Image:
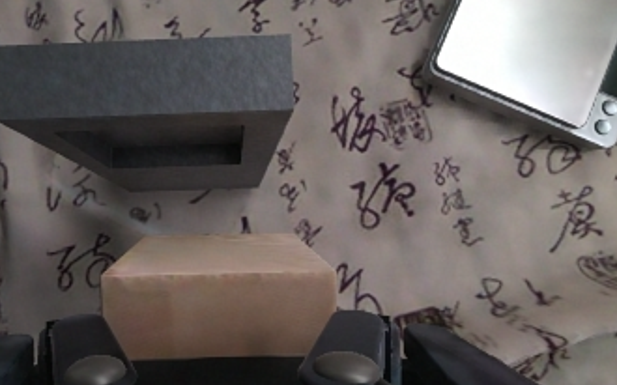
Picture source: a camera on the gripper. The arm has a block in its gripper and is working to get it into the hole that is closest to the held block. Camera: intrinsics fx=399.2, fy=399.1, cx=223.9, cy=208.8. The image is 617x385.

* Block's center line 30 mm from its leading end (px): [220, 338]

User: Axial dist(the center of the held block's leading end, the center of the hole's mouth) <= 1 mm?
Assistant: No

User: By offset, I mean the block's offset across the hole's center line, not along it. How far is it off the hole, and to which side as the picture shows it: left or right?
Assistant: 18.4 mm to the right

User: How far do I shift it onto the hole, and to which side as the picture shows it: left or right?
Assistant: 18.4 mm to the left

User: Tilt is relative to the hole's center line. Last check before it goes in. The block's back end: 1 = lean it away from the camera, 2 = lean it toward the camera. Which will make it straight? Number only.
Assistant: 2
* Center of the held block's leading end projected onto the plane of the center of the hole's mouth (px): [215, 131]
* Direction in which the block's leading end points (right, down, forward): [-0.02, -0.99, -0.10]
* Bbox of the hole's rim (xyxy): [51, 124, 244, 168]

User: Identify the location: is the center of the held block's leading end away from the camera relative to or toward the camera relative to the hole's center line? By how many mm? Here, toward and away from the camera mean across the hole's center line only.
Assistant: Unclear from this view: somewhere between 29.0 mm toward and 16.0 mm toward. A closer look or another angle would help.
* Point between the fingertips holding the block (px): [220, 322]
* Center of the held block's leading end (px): [218, 249]

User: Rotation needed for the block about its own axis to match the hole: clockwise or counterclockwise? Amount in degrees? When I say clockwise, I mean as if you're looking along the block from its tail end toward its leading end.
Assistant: Counterclockwise, 2°

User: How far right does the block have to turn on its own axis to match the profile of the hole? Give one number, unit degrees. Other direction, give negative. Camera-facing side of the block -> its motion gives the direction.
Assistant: -2
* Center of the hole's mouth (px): [164, 151]
